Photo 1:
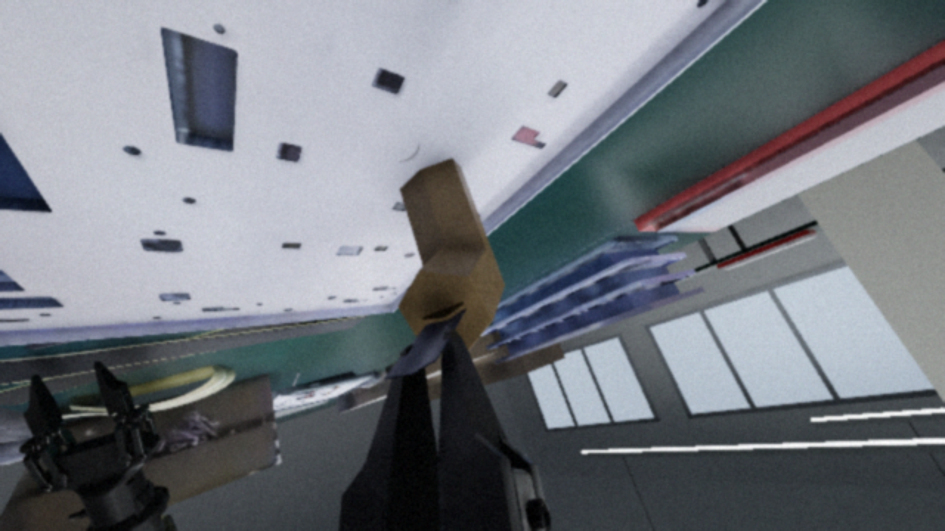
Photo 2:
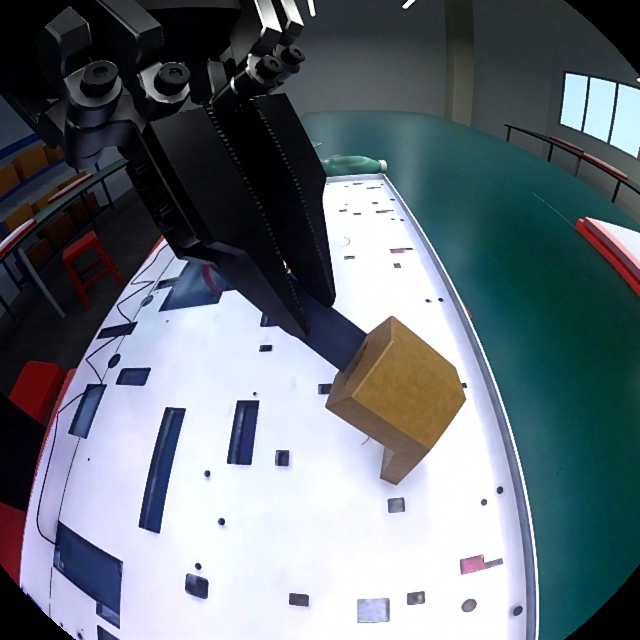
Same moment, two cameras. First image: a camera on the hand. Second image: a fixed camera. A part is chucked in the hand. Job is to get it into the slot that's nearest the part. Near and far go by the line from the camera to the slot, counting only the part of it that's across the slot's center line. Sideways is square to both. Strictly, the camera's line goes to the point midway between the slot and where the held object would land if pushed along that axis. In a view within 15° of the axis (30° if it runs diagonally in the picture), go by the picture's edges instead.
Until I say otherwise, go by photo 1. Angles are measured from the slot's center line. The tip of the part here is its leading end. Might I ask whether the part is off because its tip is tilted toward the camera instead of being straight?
No
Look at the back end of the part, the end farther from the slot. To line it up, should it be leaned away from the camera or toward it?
Away
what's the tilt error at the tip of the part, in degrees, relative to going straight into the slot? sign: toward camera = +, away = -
-6°
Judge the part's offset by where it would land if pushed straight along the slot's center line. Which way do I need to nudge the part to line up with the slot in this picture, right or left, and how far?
Left, 1.8 mm
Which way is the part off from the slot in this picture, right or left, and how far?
Right, 1.8 mm
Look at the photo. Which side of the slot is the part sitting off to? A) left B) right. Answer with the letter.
B
